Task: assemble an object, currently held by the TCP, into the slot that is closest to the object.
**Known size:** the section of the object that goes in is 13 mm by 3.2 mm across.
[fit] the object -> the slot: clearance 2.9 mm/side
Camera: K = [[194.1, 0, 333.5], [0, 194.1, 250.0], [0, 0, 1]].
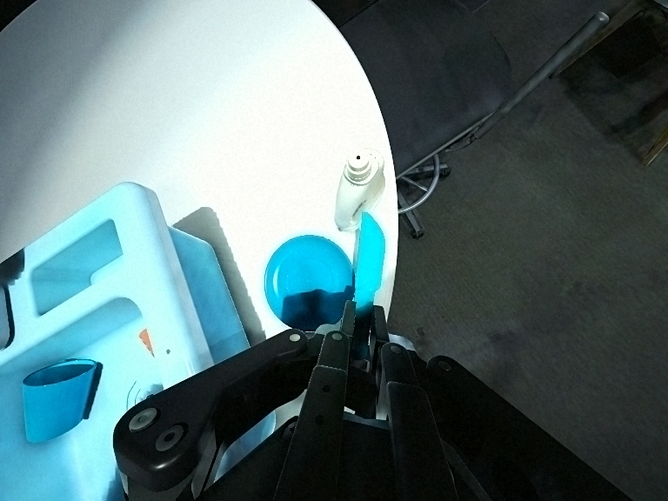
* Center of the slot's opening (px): x=354, y=360
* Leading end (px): x=357, y=359
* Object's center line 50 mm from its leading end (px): x=364, y=295
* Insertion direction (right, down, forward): [-0.23, 0.94, 0.26]
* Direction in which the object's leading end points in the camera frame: [-0.07, 0.97, 0.24]
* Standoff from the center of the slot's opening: 1 mm
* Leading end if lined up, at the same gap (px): x=354, y=359
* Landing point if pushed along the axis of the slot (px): x=356, y=360

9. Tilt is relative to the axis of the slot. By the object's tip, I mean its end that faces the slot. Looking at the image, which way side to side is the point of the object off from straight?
Right

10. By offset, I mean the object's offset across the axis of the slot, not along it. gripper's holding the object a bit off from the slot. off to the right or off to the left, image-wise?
to the right

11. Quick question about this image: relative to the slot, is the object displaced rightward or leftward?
It's displaced rightward.
